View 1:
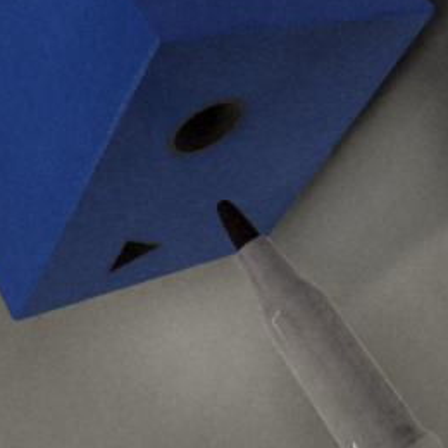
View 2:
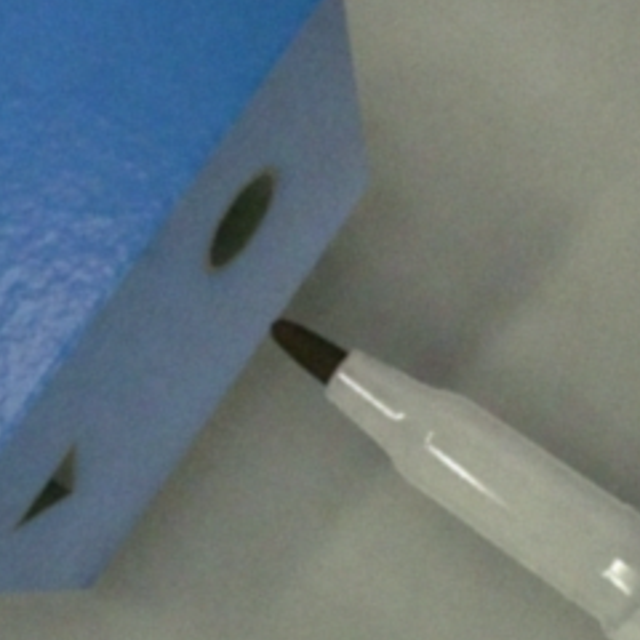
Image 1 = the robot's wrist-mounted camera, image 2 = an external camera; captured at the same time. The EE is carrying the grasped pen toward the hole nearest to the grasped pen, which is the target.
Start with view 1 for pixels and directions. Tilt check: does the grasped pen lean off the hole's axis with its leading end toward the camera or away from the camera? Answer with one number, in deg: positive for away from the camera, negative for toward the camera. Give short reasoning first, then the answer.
If it were straight, the grasped pen would be seen about 67° from end-on
It's seen about 71° from end-on
Its tail end leans 71 - 67 = 4° away from the camera, so its leading end points toward the camera
Final answer: -4
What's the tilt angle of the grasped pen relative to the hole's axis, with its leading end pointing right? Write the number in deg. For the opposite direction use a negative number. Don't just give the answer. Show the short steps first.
Leading end at (220, 201)
30 mm back along its center line: (363, 411)
If it were straight, that would be at (354, 414)
The difference has a component of 8.7 px right
At about 9.08 px/mm, that's 8.7 / 9.08 = 1.0 mm
Its tail end leans asin(1.0 / 30) = 2° that way, so its leading end points left
Final answer: -2
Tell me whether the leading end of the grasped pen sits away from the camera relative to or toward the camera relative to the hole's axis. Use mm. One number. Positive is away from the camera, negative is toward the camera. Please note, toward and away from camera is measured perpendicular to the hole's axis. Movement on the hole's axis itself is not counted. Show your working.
View 1: leading end at (220, 201), hole at (207, 127)
View 2: leading end at (272, 324), hole at (242, 221)
Let g be the gap along the axis, d the offset away from view 1's camera, and s the offset to the right in view 1
s ≈ -3.5 mm
In view 1 it looks 8.4 mm out along the axis: 0.89 g + 0.45 d + 0.01 s = 8.4
In view 2 it looks 5.9 mm across the axis (down is positive): 0.86 d - 0.51 s = 5.9
Solving: g = 7.1 mm, d = 4.8 mm
Final answer: 4.8
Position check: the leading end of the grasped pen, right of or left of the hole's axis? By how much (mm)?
3.5 mm left
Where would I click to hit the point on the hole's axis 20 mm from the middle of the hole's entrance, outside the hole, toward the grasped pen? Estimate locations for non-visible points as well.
(293, 260)
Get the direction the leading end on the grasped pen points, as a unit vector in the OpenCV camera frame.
[-0.57, -0.75, 0.34]
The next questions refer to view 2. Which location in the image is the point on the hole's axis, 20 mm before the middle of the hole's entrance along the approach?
(442, 347)
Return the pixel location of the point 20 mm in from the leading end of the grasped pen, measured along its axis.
(472, 463)
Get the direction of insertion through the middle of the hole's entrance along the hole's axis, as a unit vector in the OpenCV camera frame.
[-0.83, -0.54, 0.18]
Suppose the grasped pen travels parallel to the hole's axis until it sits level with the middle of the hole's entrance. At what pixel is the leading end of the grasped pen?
(203, 279)
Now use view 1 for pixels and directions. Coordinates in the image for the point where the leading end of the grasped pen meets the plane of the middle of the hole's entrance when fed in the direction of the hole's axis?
(192, 157)
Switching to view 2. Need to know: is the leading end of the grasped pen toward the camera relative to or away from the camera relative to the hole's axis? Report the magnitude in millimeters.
0.3 mm toward
